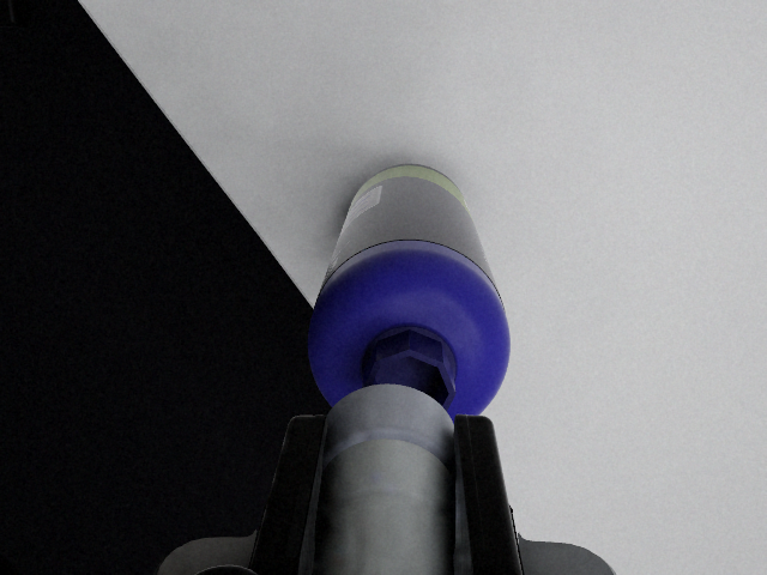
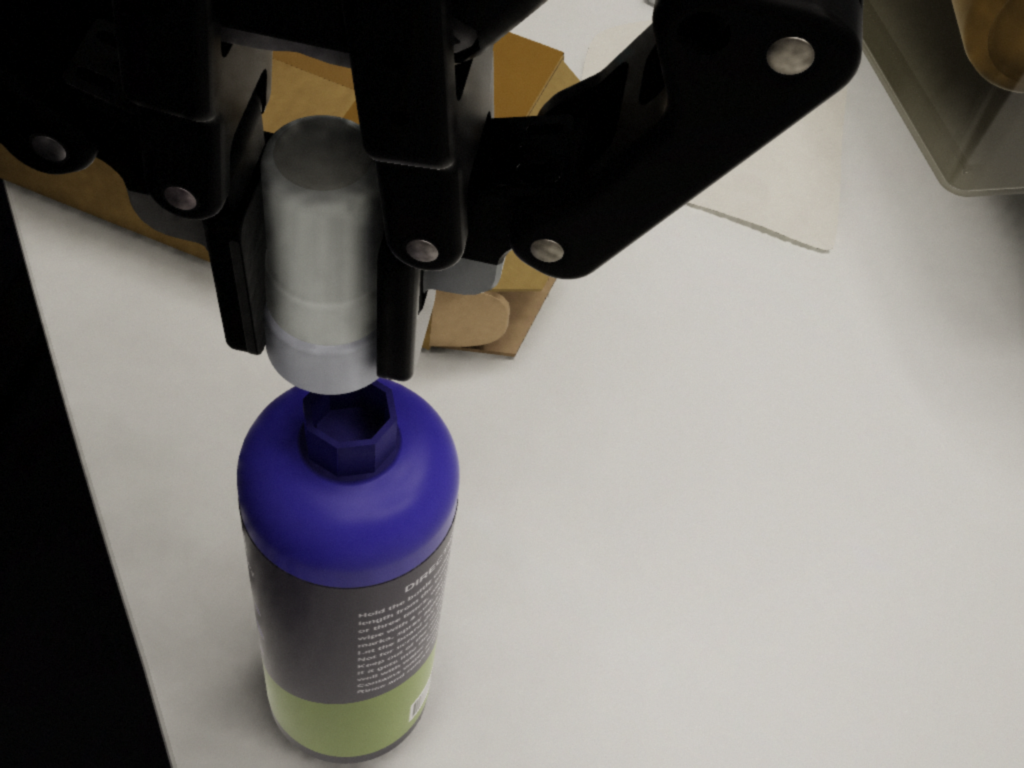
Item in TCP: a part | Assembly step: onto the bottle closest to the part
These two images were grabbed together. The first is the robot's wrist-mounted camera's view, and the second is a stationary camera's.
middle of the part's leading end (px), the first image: (388, 441)
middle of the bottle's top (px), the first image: (408, 392)
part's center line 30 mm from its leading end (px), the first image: (383, 564)
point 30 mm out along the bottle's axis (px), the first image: (408, 473)
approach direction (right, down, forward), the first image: [0.03, -0.32, 0.95]
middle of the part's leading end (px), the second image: (332, 340)
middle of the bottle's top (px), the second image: (350, 408)
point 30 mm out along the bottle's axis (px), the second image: (350, 315)
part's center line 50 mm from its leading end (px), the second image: (323, 159)
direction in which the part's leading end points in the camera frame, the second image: [-0.11, 0.53, 0.84]
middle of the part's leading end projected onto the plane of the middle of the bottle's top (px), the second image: (333, 403)
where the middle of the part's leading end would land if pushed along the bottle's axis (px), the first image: (391, 389)
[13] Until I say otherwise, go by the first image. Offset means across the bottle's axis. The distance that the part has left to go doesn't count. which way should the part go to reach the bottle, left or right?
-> right
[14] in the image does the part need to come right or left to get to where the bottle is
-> right
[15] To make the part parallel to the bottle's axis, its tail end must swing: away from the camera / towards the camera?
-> towards
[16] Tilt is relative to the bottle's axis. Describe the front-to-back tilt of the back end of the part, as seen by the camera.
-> Leaning away from the camera
